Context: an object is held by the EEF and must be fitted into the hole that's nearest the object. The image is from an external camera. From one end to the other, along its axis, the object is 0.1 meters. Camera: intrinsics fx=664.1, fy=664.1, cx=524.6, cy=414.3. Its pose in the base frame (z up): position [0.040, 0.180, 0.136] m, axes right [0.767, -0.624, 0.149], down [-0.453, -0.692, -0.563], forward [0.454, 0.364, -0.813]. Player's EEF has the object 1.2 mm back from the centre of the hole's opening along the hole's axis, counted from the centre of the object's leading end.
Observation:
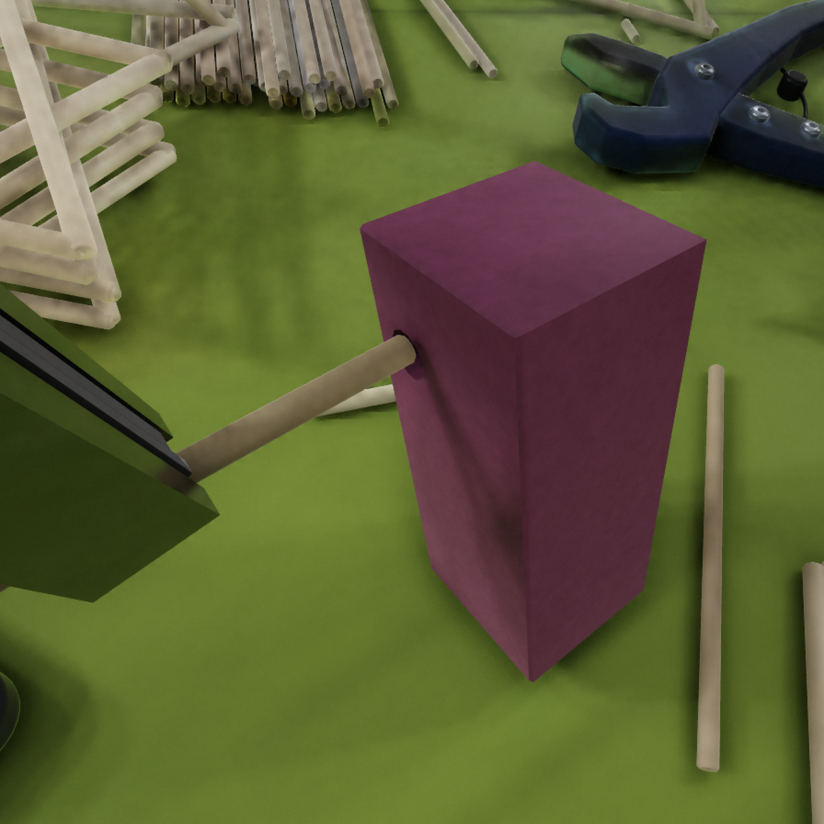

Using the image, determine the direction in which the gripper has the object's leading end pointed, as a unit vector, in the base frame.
[1.00, 0.00, 0.09]
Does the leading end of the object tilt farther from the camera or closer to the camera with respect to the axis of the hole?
Closer
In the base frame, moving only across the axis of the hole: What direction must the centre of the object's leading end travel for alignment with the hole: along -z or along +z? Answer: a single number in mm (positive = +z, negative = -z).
-4.7
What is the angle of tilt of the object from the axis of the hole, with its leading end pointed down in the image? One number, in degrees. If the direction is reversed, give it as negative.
-3
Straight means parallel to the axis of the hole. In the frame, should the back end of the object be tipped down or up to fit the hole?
up
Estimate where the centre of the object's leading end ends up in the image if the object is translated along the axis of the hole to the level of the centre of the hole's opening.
(416, 343)
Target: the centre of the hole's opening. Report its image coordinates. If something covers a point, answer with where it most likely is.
(408, 355)
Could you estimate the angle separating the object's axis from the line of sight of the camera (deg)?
73
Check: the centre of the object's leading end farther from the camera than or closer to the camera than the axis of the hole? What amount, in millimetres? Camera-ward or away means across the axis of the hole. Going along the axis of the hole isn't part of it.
5.0 mm closer
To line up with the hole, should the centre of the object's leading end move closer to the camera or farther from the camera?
Farther
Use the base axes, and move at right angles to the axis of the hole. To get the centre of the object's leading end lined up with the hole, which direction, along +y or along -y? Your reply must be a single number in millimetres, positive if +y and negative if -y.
2.0
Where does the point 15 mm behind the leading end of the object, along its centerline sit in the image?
(307, 401)
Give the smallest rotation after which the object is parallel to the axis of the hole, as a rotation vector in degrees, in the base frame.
[0, 5, 0]
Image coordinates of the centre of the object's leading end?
(409, 346)
